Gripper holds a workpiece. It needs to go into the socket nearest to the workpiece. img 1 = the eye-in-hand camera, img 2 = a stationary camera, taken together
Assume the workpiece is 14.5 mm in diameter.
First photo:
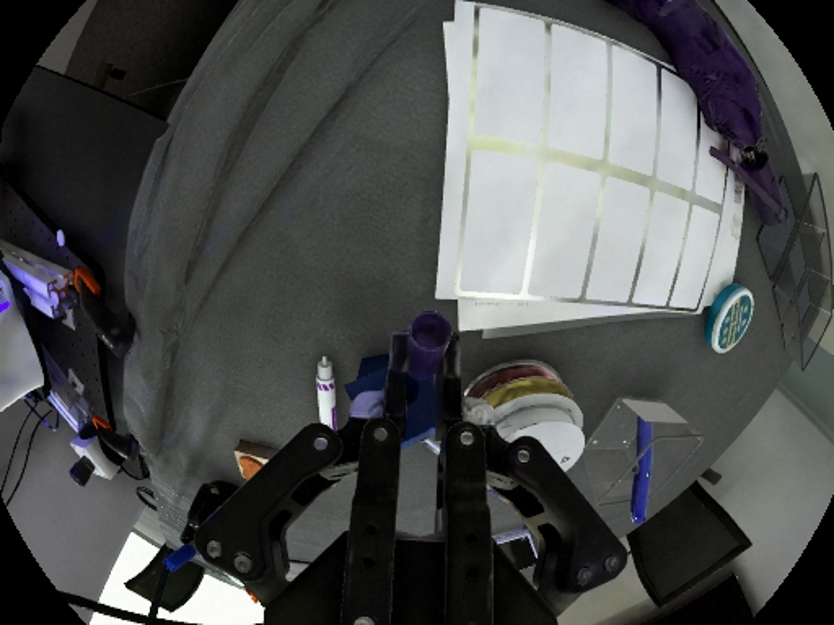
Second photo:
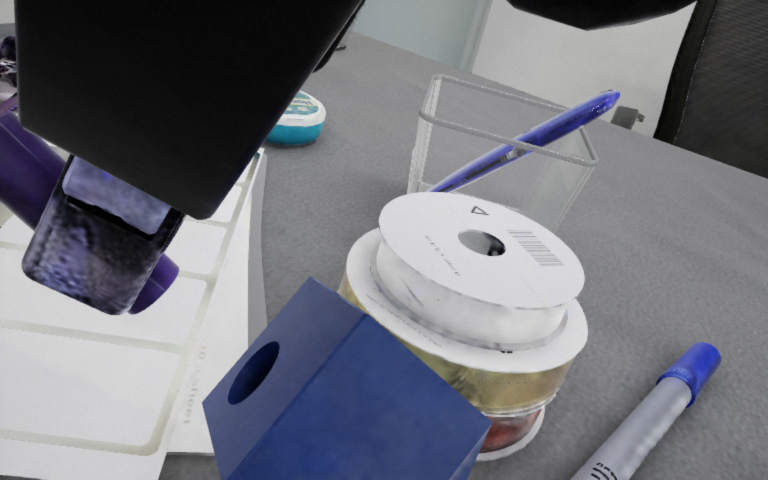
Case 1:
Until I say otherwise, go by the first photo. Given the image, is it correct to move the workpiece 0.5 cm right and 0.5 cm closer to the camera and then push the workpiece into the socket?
No. That move goes the wrong way. Swing the workpiece's rear end 8° farther from the camera, pivoting on its leading end. Shift the workpiece 0.5 cm left and 0.5 cm closer to the camera. Then push it straight in.
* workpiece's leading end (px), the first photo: [421, 365]
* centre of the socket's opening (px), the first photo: [403, 389]
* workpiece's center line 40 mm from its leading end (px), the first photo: [428, 335]
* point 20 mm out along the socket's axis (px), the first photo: [406, 376]
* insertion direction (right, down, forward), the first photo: [-0.10, 0.52, 0.85]
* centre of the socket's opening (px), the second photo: [253, 372]
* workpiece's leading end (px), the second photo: [154, 290]
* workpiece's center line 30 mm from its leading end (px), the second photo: [45, 192]
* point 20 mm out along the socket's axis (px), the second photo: [183, 319]
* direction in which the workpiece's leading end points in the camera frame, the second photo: [0.57, 0.69, 0.43]
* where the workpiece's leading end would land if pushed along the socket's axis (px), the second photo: [249, 362]
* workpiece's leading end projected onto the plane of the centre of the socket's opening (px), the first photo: [415, 384]
